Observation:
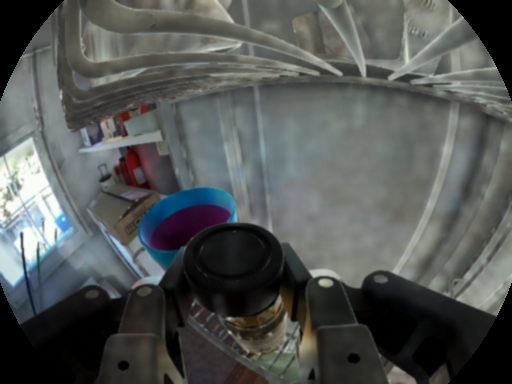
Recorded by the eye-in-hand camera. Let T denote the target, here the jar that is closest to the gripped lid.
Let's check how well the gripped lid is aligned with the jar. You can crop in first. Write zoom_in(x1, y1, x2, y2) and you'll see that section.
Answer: zoom_in(160, 180, 320, 340)
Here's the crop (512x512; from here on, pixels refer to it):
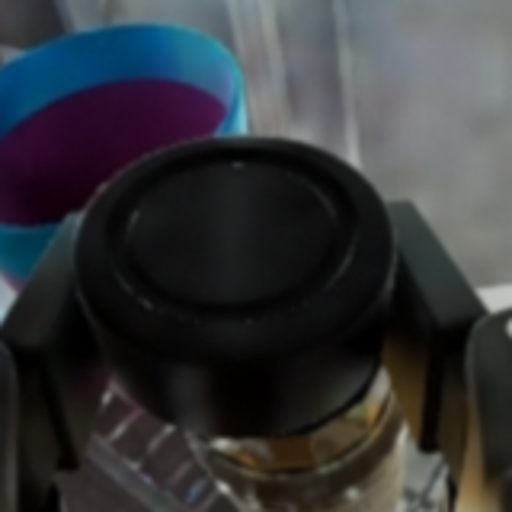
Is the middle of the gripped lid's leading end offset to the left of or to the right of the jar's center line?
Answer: left
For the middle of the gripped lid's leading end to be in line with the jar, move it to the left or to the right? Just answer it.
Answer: right
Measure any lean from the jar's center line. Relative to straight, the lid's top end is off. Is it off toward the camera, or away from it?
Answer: away
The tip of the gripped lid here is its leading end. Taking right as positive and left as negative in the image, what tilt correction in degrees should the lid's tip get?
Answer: 7°
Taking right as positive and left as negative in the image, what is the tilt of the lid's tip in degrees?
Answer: -7°
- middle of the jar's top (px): [270, 333]
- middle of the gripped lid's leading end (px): [242, 314]
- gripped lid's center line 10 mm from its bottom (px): [237, 272]
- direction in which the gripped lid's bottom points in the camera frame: [0.01, 0.90, 0.44]
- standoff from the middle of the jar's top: 7.0 mm
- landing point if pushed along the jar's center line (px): [250, 337]
